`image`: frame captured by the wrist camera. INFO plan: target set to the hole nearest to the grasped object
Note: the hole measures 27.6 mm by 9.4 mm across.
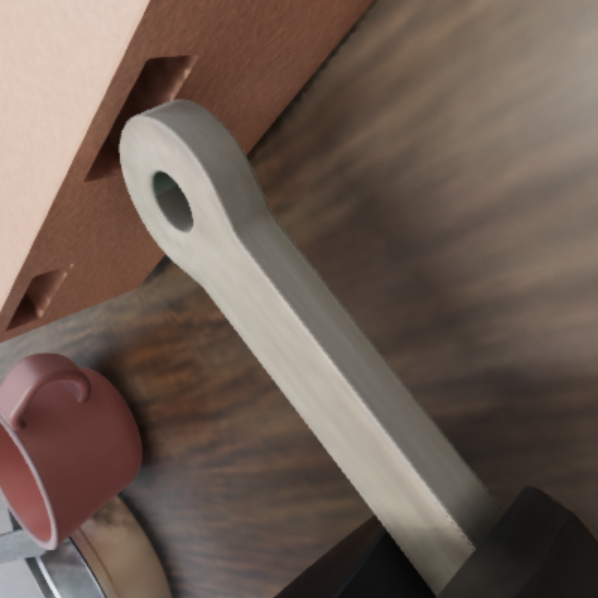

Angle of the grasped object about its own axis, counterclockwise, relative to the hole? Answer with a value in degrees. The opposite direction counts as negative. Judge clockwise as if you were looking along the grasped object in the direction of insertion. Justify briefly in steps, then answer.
Across its leading end, its midline runs from (118, 135) to (158, 118)
Matched to the hole, that would run from (120, 131) to (156, 122)
So it's rolled about 15° counterclockwise
Answer: +15
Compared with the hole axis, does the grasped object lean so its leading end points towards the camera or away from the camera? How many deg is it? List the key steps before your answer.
Leading end at (138, 127)
50 mm back along its center line: (351, 404)
If it were straight, that would be at (329, 420)
The difference has a component of 0.7 px away from the camera
At about 0.86 px/mm, that's 0.7 / 0.86 = 0.8 mm
Its rear end leans asin(0.8 / 50) = 1° that way, so its leading end points towards the camera
Answer: towards, 1°
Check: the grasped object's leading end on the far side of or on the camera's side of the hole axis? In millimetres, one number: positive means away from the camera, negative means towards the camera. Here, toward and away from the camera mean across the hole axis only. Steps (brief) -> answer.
Leading end at (138, 127), hole at (137, 123)
Gap along the axis ≈ 1.9 mm
Pushed straight in, it lands at (132, 117)
Its miss has a component of 8.1 px towards the camera
Scale that way ≈ 3.23 px/mm
Offset = 8.1 / 3.23 = 2.5 mm
Answer: -2.5
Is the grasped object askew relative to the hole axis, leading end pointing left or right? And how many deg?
left, 4°
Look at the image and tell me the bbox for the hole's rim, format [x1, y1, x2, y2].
[82, 54, 200, 183]
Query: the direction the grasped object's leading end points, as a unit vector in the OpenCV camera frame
[-0.60, -0.79, 0.12]
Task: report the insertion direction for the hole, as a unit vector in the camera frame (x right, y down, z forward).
[-0.54, -0.83, 0.14]
